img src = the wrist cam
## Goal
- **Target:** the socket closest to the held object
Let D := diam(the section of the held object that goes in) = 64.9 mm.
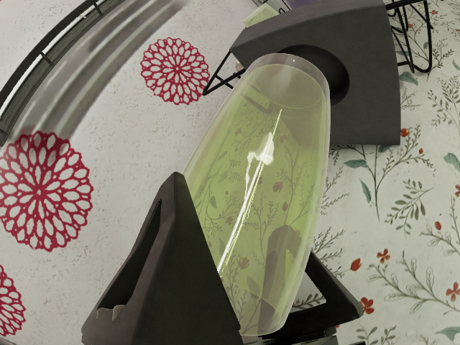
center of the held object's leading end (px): (287, 84)
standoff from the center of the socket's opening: 25.4 mm
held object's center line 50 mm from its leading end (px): (268, 144)
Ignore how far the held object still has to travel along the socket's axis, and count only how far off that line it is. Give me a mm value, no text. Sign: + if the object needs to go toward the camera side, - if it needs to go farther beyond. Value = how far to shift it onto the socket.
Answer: -12.1
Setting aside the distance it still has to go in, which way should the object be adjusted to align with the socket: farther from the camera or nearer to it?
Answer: Farther
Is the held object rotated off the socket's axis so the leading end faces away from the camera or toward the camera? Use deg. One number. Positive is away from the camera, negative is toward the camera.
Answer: -4
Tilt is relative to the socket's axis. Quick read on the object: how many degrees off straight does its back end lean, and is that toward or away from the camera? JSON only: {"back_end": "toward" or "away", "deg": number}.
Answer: {"back_end": "away", "deg": 4}
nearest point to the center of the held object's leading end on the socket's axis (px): (303, 101)
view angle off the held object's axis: 48 degrees
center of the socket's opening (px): (308, 80)
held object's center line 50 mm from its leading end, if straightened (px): (269, 141)
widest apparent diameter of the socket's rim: 84 px
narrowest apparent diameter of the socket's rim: 61 px
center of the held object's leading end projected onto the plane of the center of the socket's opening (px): (293, 64)
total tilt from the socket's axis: 4 degrees
